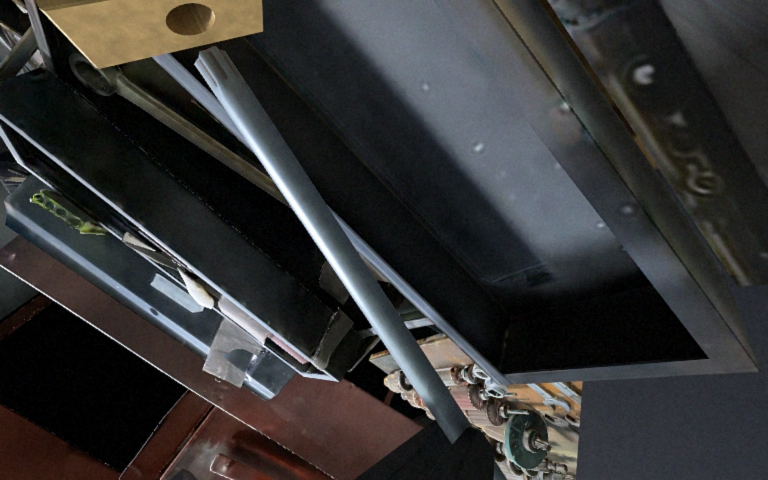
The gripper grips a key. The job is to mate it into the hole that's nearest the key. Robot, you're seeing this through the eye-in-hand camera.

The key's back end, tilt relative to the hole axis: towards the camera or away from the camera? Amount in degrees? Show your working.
If it were straight, the key would be seen about 61° from end-on
It's seen about 62° from end-on
Its back end leans 62 - 61 = 1° away from the camera, so its leading end points towards the camera
Answer: Away, 1 degree
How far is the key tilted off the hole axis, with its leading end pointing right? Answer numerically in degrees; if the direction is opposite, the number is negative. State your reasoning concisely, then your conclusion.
Leading end at (208, 55)
50 mm back along its center line: (316, 216)
If it were straight, that would be at (291, 230)
The difference has a component of 28.3 px right
At about 3.63 px/mm, that's 28.3 / 3.63 = 7.8 mm
Its back end leans asin(7.8 / 50) = 9° that way, so its leading end points left
Answer: -9
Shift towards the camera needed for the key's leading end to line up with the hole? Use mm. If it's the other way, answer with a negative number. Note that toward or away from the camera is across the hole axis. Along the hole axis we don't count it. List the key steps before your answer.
Leading end at (208, 55), hole at (191, 20)
Gap along the axis ≈ 8.2 mm
Pushed straight in, it lands at (194, 24)
Its miss has a component of 5.2 px away from the camera
Scale that way ≈ 2.76 px/mm
Offset = 5.2 / 2.76 = 1.9 mm
Answer: 1.9
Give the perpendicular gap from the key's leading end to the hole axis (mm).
1.9 mm
